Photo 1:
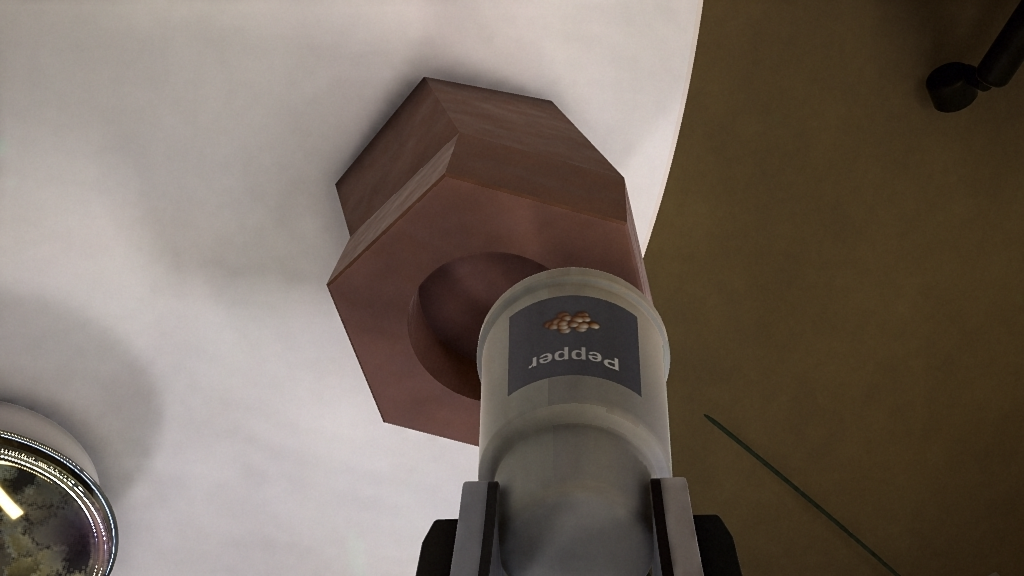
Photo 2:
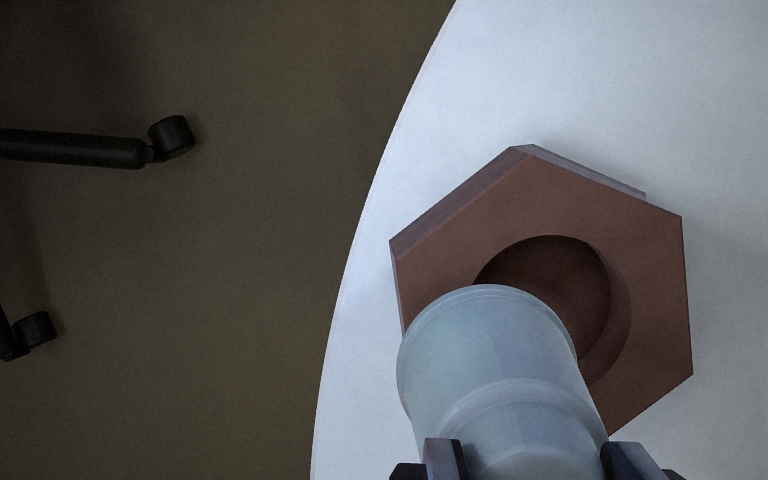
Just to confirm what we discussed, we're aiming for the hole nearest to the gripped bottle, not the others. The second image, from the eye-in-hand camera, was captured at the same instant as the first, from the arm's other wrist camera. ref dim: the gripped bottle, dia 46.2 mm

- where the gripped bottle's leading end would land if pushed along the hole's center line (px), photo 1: x=574, y=304
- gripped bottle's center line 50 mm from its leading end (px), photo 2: x=517, y=463

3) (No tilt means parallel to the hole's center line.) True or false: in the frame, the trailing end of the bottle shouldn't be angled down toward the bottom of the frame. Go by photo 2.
True

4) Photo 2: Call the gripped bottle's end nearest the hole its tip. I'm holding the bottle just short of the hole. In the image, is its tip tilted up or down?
Up
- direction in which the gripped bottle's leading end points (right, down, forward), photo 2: [-0.02, -0.24, 0.97]
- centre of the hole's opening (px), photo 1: x=496, y=331
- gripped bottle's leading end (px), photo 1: x=572, y=352
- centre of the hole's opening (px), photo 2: x=547, y=318

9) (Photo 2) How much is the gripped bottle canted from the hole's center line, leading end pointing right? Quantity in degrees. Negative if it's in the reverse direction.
2

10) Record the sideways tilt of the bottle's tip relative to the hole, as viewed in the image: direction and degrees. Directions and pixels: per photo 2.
Right, 2°
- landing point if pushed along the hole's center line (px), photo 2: x=471, y=342
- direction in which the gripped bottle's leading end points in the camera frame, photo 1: [0.05, -0.44, 0.90]
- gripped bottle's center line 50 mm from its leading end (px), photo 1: x=574, y=479
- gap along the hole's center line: 23 mm
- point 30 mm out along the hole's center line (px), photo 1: x=484, y=397
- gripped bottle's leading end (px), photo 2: x=484, y=368

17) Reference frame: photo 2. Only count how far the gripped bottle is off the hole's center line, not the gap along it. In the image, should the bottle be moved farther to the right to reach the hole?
Yes

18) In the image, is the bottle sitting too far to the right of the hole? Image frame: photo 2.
No
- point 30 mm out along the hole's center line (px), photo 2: x=576, y=351

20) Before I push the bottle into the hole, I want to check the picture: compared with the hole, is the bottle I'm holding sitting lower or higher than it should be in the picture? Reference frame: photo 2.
lower

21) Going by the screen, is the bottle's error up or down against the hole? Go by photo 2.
The error is down on the screen.

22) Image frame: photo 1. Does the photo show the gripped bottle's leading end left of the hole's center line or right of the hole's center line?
right

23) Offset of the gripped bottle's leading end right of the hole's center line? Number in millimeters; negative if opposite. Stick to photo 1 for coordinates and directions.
20
